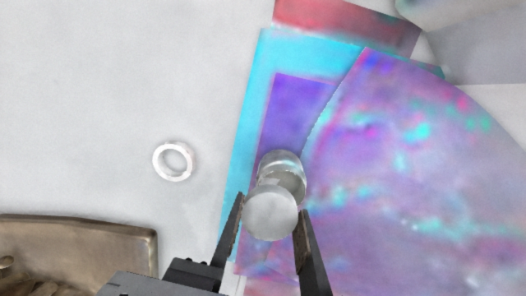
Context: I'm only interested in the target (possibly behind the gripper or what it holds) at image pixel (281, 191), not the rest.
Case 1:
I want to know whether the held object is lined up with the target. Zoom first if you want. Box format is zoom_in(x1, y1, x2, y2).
zoom_in(200, 130, 340, 270)
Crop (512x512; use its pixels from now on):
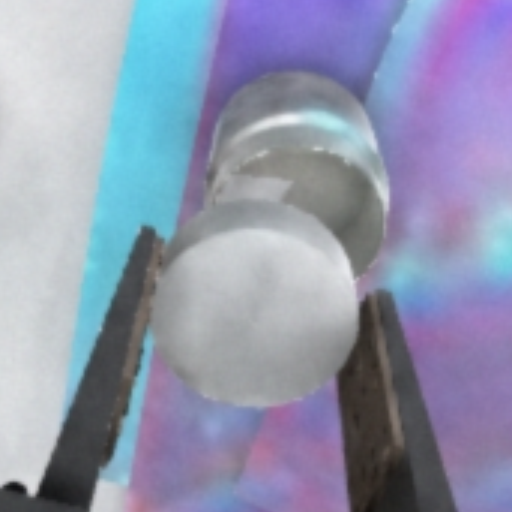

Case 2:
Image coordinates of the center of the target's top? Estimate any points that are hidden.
(297, 225)

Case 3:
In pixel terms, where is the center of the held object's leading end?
(253, 284)

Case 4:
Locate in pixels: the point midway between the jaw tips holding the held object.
(252, 303)

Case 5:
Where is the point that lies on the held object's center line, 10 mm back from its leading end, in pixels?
(253, 309)

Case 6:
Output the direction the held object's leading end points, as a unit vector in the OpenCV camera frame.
[0.03, -0.32, 0.95]

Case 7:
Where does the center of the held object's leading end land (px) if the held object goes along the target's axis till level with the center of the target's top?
(254, 271)

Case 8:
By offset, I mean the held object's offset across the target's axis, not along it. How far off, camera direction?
13 mm too far from the camera.

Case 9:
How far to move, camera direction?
13 mm toward the camera.
